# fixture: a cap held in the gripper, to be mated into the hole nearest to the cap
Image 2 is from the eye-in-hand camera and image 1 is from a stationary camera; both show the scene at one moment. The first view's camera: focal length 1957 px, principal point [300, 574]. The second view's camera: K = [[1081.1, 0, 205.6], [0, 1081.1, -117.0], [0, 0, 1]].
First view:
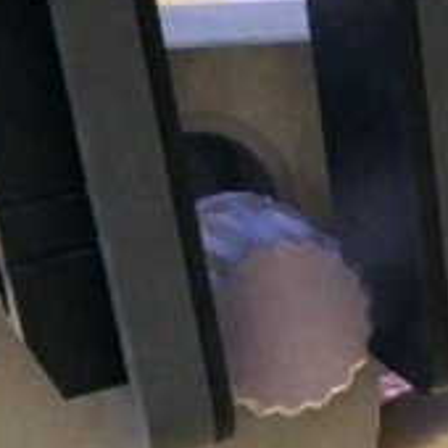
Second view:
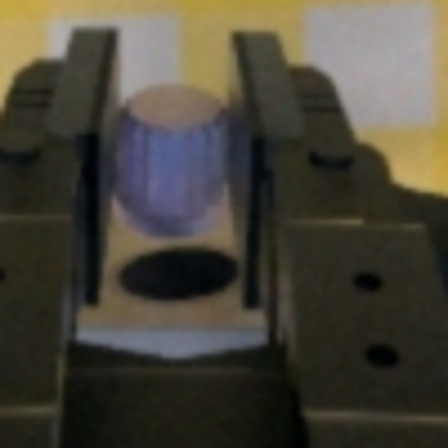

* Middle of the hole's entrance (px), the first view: [188, 230]
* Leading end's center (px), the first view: [235, 291]
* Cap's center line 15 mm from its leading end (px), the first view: [284, 322]
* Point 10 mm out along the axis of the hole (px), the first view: [229, 268]
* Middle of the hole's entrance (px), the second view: [179, 272]
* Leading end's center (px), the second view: [171, 204]
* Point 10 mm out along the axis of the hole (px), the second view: [175, 205]
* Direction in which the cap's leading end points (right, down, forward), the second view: [-0.03, 0.96, 0.28]
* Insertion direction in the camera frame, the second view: [0.06, 1.00, 0.07]
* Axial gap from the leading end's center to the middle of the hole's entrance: 9.2 mm
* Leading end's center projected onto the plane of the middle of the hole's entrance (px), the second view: [175, 265]
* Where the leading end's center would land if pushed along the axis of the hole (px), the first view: [197, 255]
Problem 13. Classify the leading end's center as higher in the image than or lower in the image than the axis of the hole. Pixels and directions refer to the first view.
Lower
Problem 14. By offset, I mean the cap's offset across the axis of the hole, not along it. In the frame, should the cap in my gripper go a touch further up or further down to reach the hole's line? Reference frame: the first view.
up
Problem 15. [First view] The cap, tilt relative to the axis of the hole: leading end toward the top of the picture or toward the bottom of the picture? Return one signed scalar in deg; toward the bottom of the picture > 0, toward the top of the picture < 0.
12
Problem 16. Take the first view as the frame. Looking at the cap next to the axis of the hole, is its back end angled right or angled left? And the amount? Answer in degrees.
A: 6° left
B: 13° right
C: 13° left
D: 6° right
A
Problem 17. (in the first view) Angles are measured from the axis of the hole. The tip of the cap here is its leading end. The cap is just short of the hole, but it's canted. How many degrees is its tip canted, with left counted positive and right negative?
-6°
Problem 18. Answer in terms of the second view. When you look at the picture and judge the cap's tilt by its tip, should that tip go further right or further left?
The tip should go further right.
